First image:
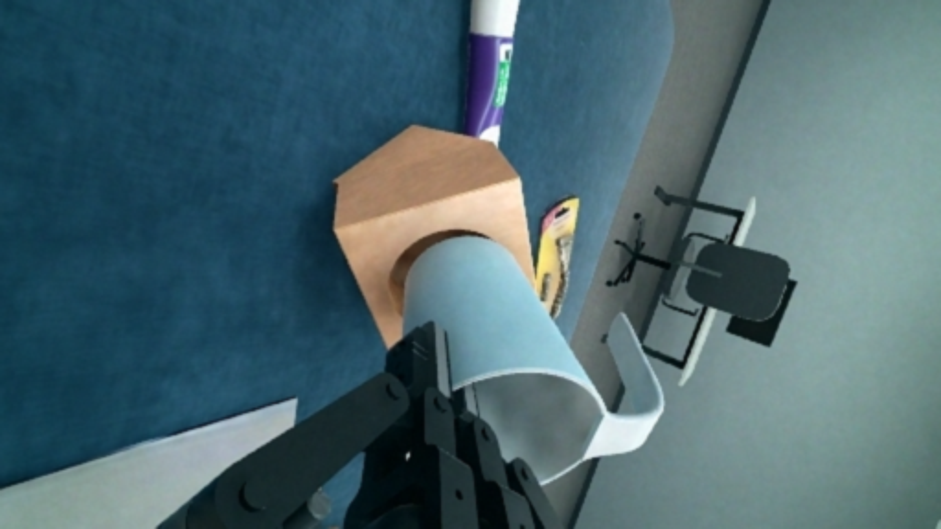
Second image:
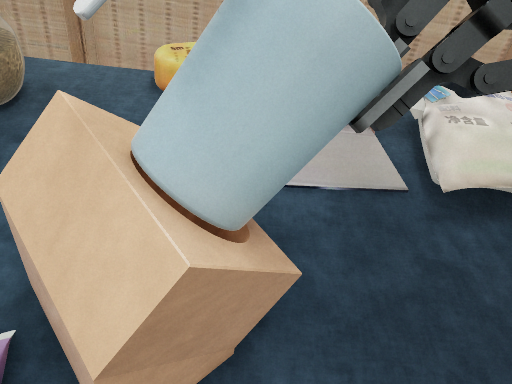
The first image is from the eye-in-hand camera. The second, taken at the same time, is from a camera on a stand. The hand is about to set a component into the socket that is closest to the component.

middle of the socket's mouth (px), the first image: (451, 284)
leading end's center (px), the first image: (462, 284)
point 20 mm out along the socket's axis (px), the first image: (457, 306)
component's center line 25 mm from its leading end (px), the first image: (470, 312)
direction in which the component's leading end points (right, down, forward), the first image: [-0.17, -0.56, 0.81]
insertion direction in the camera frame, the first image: [-0.20, -0.54, 0.81]
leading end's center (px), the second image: (186, 186)
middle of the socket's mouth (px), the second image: (193, 192)
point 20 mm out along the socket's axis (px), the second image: (218, 161)
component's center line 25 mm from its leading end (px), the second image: (219, 146)
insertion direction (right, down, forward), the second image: [-0.63, 0.75, 0.19]
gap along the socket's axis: 2 mm
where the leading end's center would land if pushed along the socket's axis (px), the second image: (184, 188)
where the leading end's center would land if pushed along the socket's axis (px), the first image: (462, 282)
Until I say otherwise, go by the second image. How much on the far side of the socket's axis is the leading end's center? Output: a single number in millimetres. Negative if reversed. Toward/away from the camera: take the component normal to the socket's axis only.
-4
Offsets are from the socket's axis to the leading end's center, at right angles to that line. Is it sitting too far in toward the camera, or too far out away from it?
Too far in toward the camera
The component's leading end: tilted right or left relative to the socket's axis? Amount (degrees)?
1 degree left
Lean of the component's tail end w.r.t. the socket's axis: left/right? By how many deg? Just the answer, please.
1 degree right
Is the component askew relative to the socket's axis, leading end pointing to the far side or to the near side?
near side
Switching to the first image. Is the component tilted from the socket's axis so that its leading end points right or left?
right
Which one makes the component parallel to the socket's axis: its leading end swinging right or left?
left
